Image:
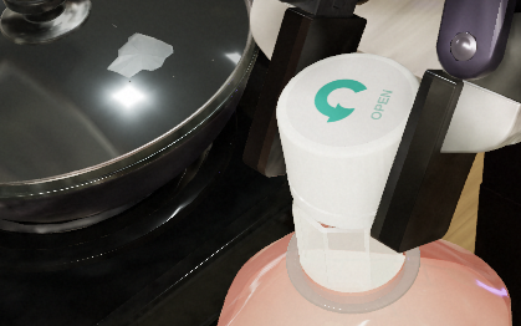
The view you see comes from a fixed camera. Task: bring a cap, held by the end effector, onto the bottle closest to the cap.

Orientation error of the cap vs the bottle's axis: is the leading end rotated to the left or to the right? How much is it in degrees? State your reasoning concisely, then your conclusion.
Leading end at [357, 173]
20 mm back along its center line: [350, 110]
If it were straight, that would be at [353, 106]
The difference has a component of 4.1 px to the left
At about 4.87 px/mm, that's 4.1 / 4.87 = 0.8 mm
Its tail end leans asin(0.8 / 20) = 2° that way, so its leading end points to the right
So: Right, 2°
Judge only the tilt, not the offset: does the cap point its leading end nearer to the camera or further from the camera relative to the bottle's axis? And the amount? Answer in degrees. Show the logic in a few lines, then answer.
If it were straight, the cap would be seen about 45° from end-on
It's seen about 41° from end-on
Its tail end leans 45 - 41 = 4° nearer to the camera, so its leading end points further from the camera
So: Further, 4°
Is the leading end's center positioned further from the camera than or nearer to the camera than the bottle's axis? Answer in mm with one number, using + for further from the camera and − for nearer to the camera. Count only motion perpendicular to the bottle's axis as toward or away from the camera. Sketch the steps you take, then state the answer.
Leading end at [357, 173], bottle at [347, 191]
Gap along the axis ≈ 4.3 mm
Pushed straight on, it lands at [358, 186]
Its miss has a component of 4.2 px further from the camera
Scale that way ≈ 3.17 px/mm
Offset = 4.2 / 3.17 = 1.3 mm
So: 1.3
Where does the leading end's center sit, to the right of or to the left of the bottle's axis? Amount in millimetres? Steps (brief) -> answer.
Leading end at [357, 173], bottle at [347, 191]
Gap along the axis ≈ 4.3 mm
Pushed straight on, it lands at [358, 186]
Its miss has a component of 11.6 px to the right
Scale that way ≈ 4.43 px/mm
Offset = 11.6 / 4.43 = 2.6 mm
So: Right, 2.6 mm
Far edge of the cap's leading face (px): [354, 123]
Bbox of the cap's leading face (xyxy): [289, 123, 428, 229]
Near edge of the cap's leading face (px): [362, 229]
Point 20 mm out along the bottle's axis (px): [342, 126]
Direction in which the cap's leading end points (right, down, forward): [0.20, 0.63, 0.75]
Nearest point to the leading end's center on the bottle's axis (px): [346, 178]
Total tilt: 4°
